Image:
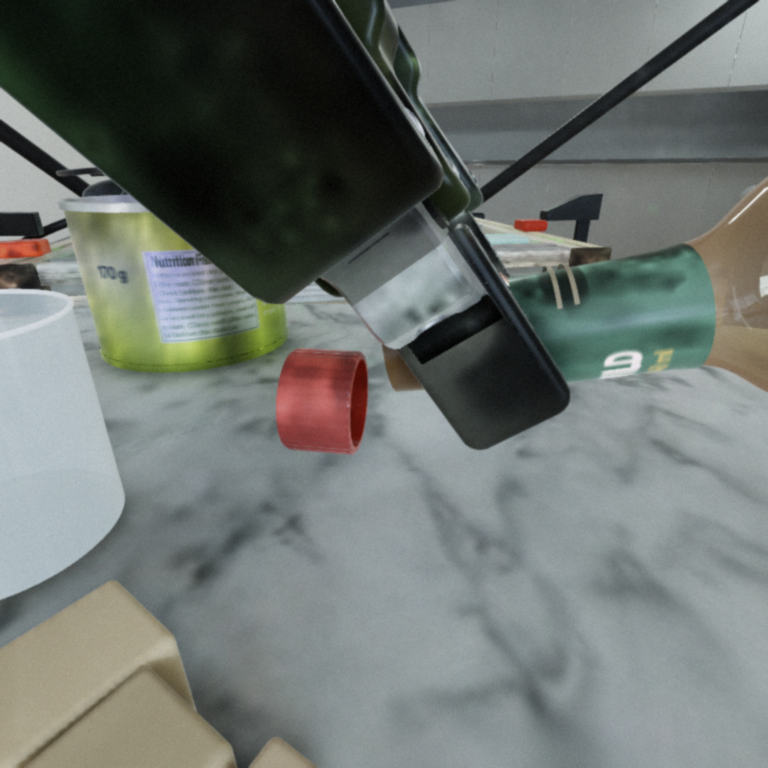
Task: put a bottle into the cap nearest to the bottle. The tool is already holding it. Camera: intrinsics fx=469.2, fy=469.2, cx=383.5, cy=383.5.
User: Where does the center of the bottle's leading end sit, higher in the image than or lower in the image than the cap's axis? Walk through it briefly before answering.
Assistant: Leading end at (391, 350), cap at (359, 403)
Gap along the axis ≈ 7.1 mm
Pushed straight in, it lands at (360, 348)
Its miss has a component of 54.1 px toward the top of the picture
Scale that way ≈ 4.4 px/mm
Offset = 54.1 / 4.4 = 12.3 mm
Answer: Higher
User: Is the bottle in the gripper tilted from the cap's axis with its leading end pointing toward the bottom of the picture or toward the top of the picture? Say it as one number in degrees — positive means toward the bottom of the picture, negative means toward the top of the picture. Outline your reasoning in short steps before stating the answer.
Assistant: Leading end at (391, 350)
50 mm back along its center line: (635, 313)
If it were straight, that would be at (629, 362)
The difference has a component of 46.5 px toward the top of the picture
At about 4.92 px/mm, that's 46.5 / 4.92 = 9.5 mm
Its rear end leans asin(9.5 / 50) = 11° that way, so its leading end points toward the bottom of the picture
Answer: 11
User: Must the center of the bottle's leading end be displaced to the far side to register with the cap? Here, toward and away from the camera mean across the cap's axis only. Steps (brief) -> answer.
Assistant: Leading end at (391, 350), cap at (359, 403)
Gap along the axis ≈ 7.1 mm
Pushed straight in, it lands at (360, 348)
Its miss has a component of 1.6 px to the near side
Scale that way ≈ 0.84 px/mm
Offset = 1.6 / 0.84 = 1.9 mm
Answer: Yes
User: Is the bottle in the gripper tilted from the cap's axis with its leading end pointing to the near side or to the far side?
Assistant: Far side
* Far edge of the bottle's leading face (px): (400, 352)
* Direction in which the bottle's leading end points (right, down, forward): [-0.96, 0.13, 0.23]
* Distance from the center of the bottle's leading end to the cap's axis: 12.4 mm
